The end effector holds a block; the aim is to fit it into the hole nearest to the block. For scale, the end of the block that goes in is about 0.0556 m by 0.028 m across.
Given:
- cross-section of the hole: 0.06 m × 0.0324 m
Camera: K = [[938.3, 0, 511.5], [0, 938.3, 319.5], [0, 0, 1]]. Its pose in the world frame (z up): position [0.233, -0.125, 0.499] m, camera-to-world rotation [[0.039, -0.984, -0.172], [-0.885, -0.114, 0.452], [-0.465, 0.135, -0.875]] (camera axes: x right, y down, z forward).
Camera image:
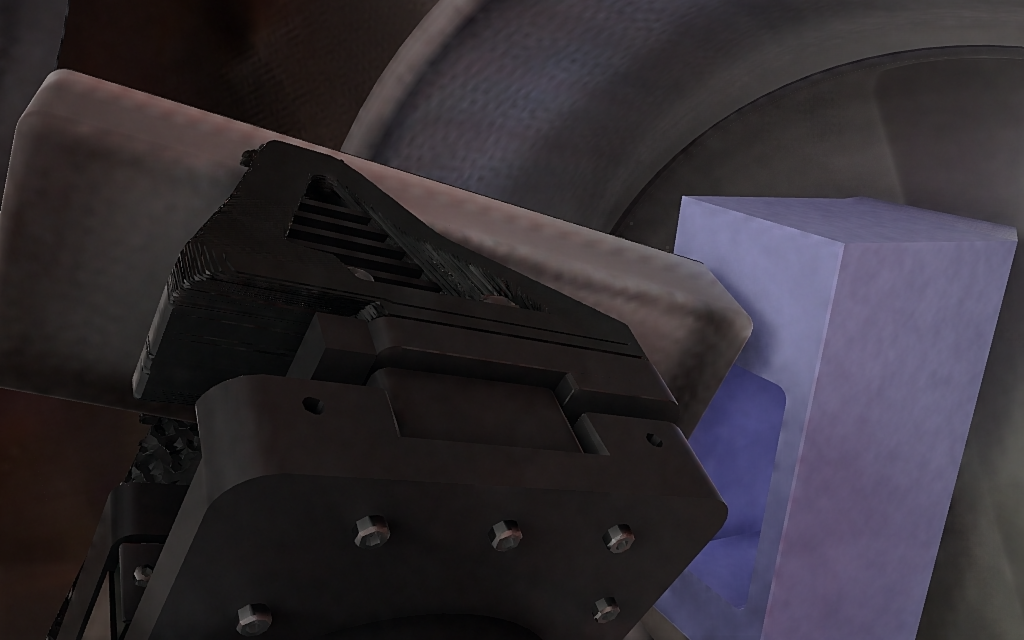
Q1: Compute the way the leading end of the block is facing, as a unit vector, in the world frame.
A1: [-0.25, -0.65, -0.72]
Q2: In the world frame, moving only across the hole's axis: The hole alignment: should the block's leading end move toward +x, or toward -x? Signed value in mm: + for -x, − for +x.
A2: 24.2
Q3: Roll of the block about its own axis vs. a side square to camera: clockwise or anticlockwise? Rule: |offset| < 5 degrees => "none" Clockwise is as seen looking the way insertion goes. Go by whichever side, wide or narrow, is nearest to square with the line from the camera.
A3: Clockwise
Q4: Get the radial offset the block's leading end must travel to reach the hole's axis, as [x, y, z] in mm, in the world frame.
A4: [-24.2, -1.8, 1.2]
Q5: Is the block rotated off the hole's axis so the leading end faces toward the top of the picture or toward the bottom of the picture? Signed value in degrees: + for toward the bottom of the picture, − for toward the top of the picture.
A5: 16.8
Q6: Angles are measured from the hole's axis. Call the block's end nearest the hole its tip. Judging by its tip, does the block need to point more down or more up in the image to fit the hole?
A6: up
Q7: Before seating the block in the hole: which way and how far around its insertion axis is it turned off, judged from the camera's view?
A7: clockwise 15.0°
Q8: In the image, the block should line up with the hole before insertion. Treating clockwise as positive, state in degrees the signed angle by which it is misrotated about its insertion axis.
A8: +15.0°
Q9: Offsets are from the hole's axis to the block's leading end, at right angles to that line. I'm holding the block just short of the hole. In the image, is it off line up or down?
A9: up
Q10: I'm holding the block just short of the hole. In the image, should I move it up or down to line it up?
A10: down
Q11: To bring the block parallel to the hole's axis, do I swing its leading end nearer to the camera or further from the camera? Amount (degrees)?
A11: Further, 2.9 degrees
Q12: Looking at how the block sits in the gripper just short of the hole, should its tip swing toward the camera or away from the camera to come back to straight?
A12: Its tip should swing 2.9° away from the camera.
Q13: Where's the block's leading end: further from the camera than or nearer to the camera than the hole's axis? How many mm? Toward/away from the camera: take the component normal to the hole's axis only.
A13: Nearer, 6.7 mm
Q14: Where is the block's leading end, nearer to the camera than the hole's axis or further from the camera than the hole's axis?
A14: Nearer
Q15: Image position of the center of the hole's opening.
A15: (720, 477)
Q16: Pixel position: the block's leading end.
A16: (682, 387)
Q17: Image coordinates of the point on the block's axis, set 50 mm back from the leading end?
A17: (498, 343)
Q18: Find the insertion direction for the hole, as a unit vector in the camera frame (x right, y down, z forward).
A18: [0.87, -0.05, 0.48]
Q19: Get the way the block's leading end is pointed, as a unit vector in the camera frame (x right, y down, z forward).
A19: [0.90, 0.23, 0.38]
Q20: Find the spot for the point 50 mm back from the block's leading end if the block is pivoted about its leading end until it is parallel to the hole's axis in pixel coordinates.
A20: (503, 406)
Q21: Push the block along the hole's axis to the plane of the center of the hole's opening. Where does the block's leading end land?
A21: (722, 383)
